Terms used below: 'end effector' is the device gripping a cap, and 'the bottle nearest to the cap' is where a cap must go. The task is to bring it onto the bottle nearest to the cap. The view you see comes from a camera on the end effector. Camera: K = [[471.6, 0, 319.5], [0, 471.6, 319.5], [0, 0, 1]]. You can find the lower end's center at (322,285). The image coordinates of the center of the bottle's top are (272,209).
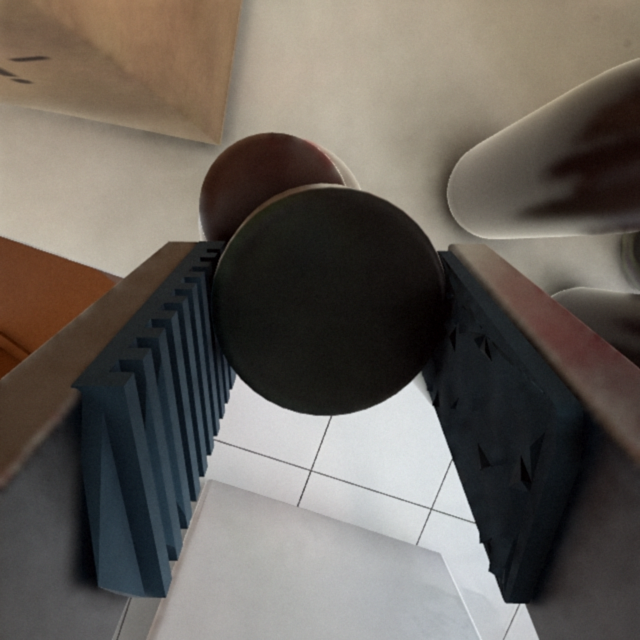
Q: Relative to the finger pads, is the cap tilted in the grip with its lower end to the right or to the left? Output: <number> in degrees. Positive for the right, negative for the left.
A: -5.1
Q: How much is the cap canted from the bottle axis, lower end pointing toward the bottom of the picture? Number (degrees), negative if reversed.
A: -8.9
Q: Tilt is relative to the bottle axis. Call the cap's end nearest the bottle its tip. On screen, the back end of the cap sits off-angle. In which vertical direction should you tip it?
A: Up
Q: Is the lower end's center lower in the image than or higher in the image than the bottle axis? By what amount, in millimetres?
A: 12 mm lower
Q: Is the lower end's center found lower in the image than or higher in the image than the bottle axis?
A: Lower
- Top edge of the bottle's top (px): (271,140)
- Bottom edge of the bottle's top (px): (273,274)
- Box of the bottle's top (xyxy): [207, 141, 337, 274]
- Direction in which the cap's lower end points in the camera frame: [-0.08, -0.30, 0.95]
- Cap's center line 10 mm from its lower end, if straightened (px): (325,291)
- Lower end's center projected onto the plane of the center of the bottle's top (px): (321,283)
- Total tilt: 9.3°
